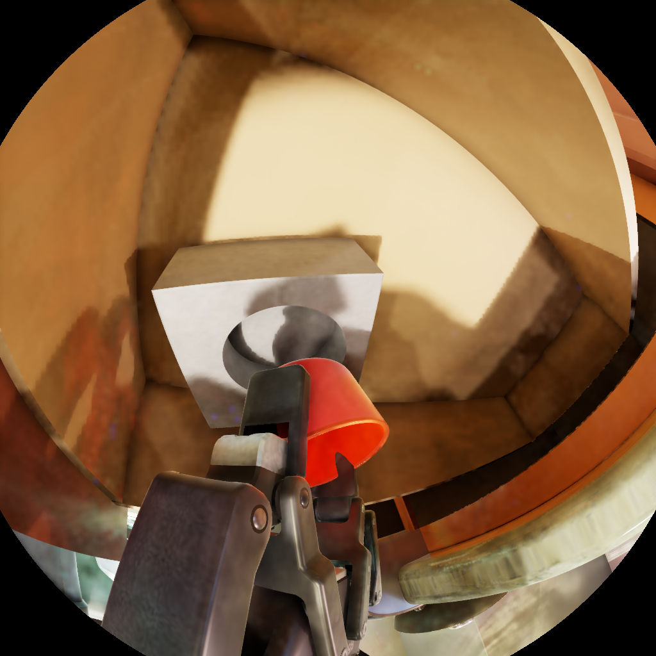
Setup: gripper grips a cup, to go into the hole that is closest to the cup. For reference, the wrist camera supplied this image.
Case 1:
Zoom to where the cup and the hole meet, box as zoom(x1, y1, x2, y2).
zoom(170, 230, 440, 500)
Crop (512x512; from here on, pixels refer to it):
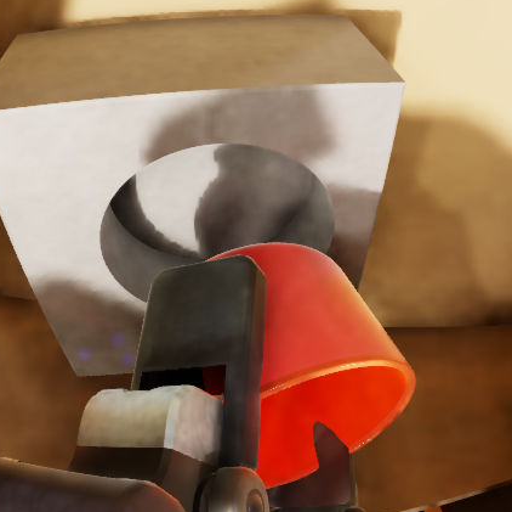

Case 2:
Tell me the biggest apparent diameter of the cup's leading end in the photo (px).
199 px

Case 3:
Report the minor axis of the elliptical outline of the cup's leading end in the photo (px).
120 px

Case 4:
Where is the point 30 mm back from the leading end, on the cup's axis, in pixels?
x=291, y=419

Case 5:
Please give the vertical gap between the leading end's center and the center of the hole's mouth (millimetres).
9.6 mm

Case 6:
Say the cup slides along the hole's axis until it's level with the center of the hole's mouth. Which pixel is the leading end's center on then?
x=238, y=284

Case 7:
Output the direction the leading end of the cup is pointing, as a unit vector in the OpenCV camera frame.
[-0.39, -0.57, 0.72]

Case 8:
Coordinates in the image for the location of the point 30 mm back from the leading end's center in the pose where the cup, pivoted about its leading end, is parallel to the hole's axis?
x=268, y=426

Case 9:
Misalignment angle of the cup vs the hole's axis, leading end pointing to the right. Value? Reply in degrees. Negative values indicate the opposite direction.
-9

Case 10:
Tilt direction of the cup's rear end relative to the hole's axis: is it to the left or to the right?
right

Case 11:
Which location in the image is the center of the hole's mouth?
x=219, y=243

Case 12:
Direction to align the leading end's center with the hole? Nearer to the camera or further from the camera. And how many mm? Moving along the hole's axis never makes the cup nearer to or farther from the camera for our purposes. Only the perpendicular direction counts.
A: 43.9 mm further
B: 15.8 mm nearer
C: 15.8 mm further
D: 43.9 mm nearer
B

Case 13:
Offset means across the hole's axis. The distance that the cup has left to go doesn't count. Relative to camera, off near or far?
Far
